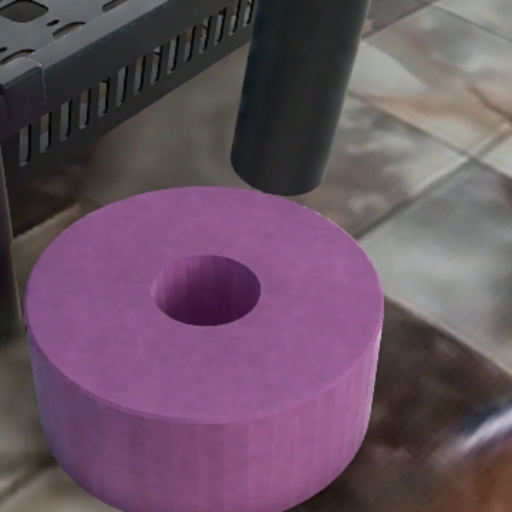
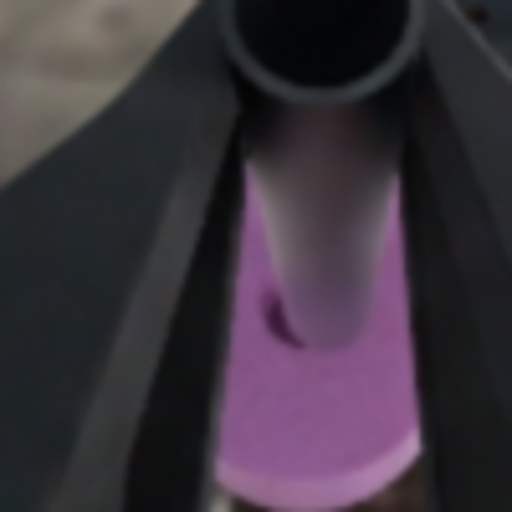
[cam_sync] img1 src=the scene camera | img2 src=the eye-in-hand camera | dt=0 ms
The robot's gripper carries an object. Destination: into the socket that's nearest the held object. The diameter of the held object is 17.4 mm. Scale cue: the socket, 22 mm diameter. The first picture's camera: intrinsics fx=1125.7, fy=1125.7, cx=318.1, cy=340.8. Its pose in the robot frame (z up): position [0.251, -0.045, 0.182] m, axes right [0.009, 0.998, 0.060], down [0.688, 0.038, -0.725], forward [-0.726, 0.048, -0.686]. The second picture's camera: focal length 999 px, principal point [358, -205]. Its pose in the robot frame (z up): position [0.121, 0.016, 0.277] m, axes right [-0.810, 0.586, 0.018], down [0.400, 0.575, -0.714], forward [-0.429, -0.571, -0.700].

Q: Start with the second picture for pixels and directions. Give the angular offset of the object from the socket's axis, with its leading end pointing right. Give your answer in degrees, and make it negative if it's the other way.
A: 0
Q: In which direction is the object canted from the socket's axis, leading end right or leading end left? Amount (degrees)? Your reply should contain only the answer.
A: 0 deg
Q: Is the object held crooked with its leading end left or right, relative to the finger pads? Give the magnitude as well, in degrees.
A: Right, 1 deg
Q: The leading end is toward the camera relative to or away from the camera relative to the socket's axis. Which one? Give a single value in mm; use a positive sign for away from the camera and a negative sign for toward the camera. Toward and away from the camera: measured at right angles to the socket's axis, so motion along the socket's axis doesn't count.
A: -13
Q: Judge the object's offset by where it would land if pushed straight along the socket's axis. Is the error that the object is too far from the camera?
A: No
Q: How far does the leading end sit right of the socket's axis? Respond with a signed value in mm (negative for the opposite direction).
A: 5
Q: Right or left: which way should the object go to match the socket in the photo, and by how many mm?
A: Left, 5 mm
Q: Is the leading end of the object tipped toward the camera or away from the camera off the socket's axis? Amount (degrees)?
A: Away, 9 deg
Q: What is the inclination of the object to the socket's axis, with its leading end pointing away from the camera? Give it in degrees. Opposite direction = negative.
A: 9
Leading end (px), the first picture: [278, 163]
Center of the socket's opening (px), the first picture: [206, 289]
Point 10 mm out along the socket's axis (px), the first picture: [206, 251]
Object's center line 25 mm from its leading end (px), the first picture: [303, 47]
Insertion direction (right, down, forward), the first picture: [-0.06, 0.72, 0.69]
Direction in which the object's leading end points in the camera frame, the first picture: [-0.20, 0.65, 0.74]
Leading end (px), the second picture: [328, 302]
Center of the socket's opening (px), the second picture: [306, 296]
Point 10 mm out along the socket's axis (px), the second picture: [305, 279]
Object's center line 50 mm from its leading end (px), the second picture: [327, 246]
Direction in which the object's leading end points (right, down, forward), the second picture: [-0.02, 0.59, 0.81]
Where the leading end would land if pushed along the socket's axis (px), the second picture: [328, 356]
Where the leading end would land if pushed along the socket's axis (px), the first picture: [272, 302]
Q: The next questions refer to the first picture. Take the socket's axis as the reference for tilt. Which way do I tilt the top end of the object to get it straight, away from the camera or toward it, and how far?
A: Away from the camera, 6 degrees
